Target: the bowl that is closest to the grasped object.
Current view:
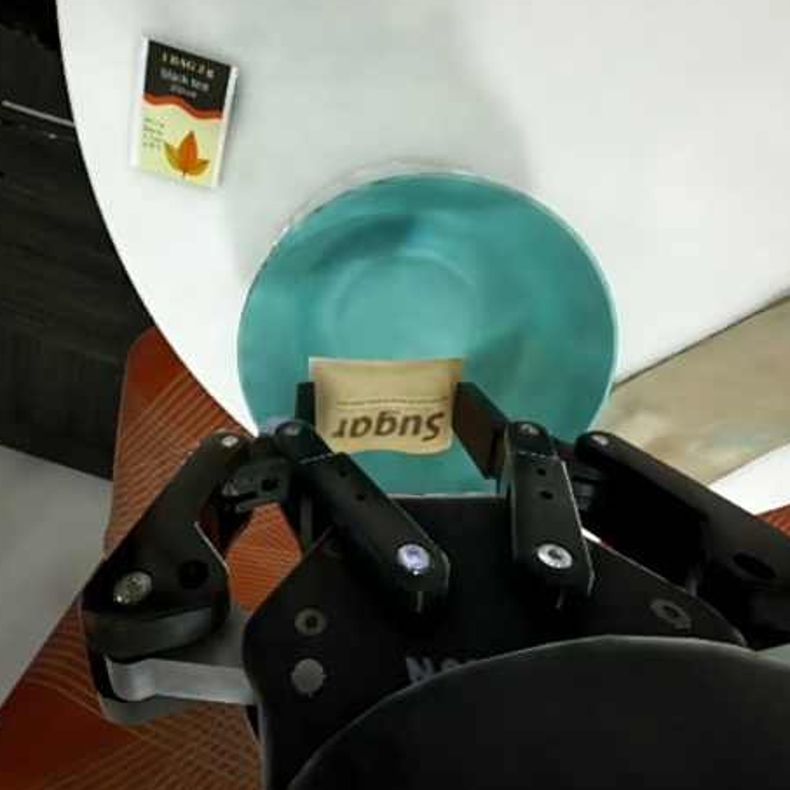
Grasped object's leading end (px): (382, 410)
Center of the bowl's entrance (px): (417, 374)
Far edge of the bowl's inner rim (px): (438, 515)
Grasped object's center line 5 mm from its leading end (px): (384, 416)
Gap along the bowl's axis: 20.5 mm
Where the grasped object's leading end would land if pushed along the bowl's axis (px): (381, 389)
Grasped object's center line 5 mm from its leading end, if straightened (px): (383, 417)

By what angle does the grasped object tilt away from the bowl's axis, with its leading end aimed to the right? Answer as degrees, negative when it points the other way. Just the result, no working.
-7.7

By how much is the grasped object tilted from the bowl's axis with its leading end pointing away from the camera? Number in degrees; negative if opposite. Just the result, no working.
+0.1

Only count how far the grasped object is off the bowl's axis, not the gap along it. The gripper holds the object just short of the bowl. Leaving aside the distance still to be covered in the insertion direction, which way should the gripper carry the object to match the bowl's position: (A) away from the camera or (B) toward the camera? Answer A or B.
B

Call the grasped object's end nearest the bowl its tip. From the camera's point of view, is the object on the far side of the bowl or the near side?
The far side
